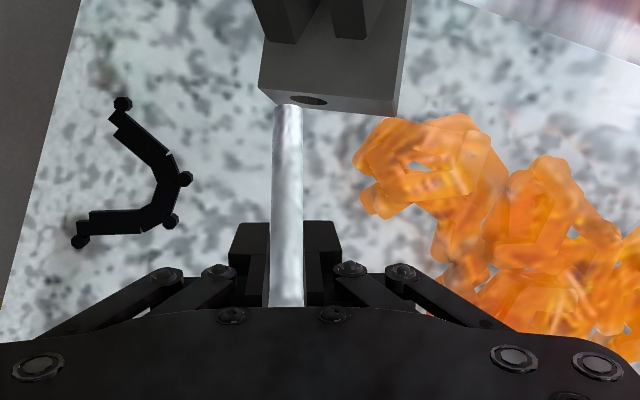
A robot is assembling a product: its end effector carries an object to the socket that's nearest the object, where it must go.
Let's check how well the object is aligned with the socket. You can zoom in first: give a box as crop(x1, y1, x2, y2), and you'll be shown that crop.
crop(200, 90, 380, 270)
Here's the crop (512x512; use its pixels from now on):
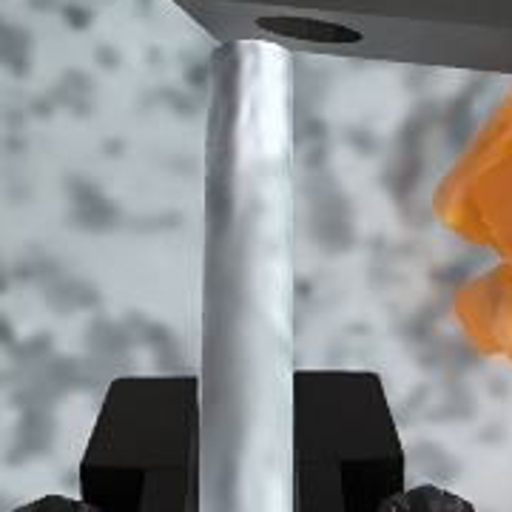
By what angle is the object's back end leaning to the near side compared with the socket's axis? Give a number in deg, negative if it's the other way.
17
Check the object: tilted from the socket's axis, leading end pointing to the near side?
no
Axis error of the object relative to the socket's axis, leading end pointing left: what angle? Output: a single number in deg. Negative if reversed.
7
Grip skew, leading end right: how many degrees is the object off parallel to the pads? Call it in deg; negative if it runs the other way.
-1
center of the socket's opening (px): [308, 30]
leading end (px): [250, 59]
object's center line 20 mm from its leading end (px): [248, 260]
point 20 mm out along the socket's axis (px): [278, 241]
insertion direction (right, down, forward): [0.14, -0.99, 0.03]
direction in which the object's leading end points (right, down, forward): [-0.01, -0.95, 0.30]
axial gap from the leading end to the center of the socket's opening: 3 mm
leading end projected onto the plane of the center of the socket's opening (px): [255, 22]
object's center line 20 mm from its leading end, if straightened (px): [220, 270]
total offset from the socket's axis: 5 mm
